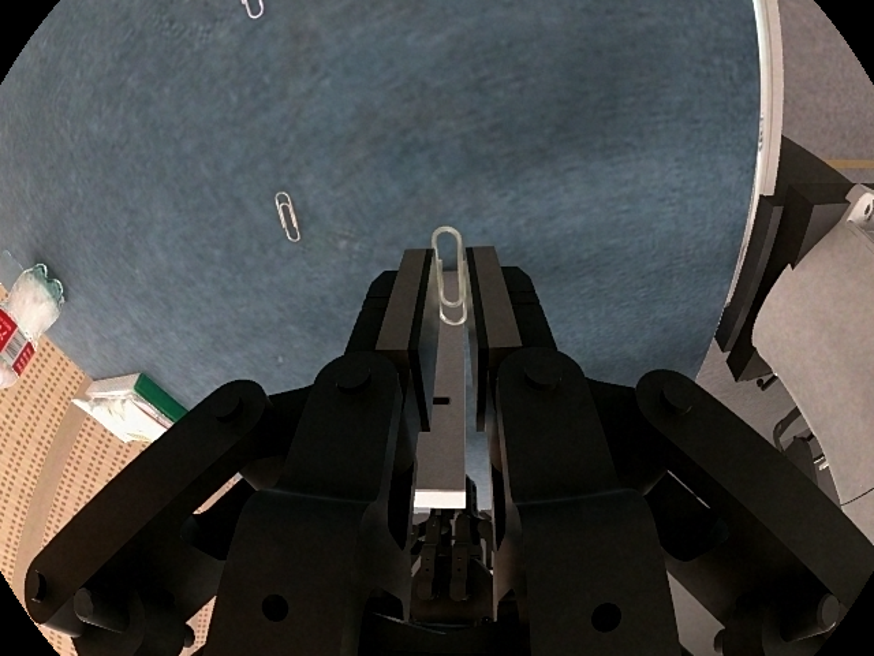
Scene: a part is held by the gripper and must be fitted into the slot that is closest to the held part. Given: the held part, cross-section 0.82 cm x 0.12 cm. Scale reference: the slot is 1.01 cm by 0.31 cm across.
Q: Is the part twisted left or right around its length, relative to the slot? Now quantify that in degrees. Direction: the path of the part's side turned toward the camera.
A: Left, 10°

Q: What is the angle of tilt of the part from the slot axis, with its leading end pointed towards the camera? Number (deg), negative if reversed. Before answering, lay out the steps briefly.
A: If it were straight, the part would be seen about 44° from end-on
It's seen about 52° from end-on
Its tail end leans 52 - 44 = 8° away from the camera, so its leading end points towards the camera
Answer: 8

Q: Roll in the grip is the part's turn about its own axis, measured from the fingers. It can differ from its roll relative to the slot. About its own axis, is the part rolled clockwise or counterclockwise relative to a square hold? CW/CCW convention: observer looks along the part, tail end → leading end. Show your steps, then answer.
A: Across its leading end, its midline runs from [442, 323] to [464, 325]
Square in the fingers, that would run from [441, 324] to [464, 323]
So it's rolled about 11° clockwise
Answer: Clockwise

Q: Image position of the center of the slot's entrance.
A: [435, 400]

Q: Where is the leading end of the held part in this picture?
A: [453, 324]

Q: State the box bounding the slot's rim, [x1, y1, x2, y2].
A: [421, 397, 449, 404]

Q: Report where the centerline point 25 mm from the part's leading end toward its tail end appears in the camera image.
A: [448, 240]

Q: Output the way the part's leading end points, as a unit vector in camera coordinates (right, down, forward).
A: [0.07, 0.78, 0.63]

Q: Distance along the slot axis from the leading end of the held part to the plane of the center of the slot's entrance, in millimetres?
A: 39.5 mm

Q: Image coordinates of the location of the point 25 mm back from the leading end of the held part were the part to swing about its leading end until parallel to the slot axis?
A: [449, 247]

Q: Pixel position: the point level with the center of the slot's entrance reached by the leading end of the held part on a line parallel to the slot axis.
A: [456, 399]

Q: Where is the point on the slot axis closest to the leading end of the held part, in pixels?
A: [425, 326]
